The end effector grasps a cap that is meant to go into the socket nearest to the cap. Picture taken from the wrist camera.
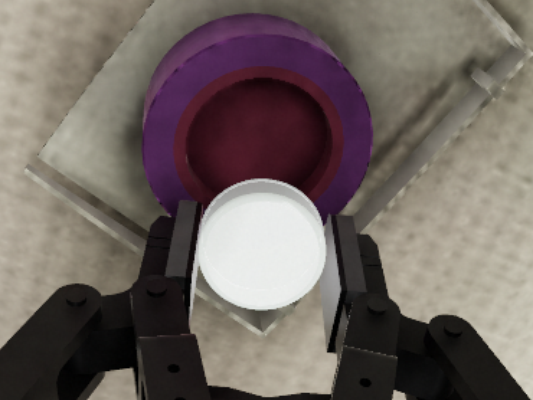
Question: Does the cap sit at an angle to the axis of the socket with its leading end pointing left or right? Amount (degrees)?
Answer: right, 5 degrees
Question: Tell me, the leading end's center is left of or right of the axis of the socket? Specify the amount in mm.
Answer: left, 6.6 mm
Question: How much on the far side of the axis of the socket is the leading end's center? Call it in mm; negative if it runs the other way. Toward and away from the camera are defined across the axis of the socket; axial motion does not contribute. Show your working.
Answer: Leading end at (261, 237), socket at (259, 148)
Gap along the axis ≈ 4.5 mm
Pushed straight in, it lands at (259, 229)
Its miss has a component of 78.1 px away from the camera
Scale that way ≈ 2.98 px/mm
Offset = 78.1 / 2.98 = 26.2 mm
Answer: 26.2
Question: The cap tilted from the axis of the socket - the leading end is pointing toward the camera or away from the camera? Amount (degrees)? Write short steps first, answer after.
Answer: If it were straight, the cap would be seen about 31° from end-on
It's seen about 23° from end-on
Its back end leans 31 - 23 = 8° toward the camera, so its leading end points away from the camera
Answer: away, 8 degrees
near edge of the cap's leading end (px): (245, 180)
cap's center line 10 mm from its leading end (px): (261, 250)
